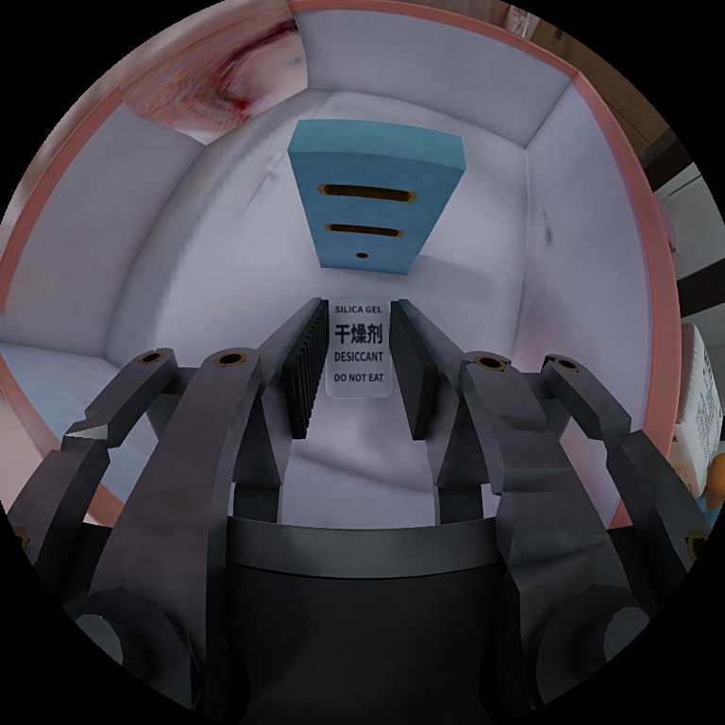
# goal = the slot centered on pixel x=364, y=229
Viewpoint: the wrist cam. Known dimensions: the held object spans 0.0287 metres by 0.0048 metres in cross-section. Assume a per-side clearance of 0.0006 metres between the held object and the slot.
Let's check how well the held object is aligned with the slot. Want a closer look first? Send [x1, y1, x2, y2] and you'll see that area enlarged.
[220, 170, 530, 480]
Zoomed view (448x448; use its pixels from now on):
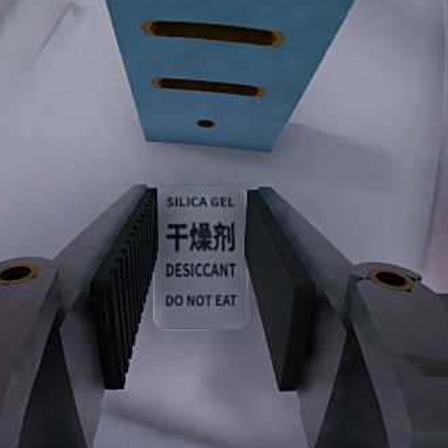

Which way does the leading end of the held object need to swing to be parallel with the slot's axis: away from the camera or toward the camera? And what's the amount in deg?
4.2° toward

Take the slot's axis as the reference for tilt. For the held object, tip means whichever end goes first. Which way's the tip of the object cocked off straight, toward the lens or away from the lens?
Away

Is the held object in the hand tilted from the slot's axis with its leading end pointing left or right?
Left

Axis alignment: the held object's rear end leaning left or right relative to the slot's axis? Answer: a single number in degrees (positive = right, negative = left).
5.1

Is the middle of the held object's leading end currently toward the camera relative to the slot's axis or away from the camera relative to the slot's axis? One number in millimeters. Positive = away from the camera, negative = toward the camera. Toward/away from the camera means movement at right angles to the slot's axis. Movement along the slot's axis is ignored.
17

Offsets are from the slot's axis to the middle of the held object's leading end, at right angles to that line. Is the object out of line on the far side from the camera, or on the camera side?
On the far side from the camera, 17 mm.

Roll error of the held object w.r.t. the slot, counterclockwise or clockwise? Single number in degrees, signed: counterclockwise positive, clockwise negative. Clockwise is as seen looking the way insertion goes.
0.1
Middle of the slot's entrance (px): (208, 86)
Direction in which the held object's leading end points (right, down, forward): [-0.01, -0.99, 0.12]
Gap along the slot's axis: 26 mm
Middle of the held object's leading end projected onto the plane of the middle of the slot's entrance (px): (207, 111)
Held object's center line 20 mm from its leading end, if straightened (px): (194, 246)
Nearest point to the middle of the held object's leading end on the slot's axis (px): (200, 167)
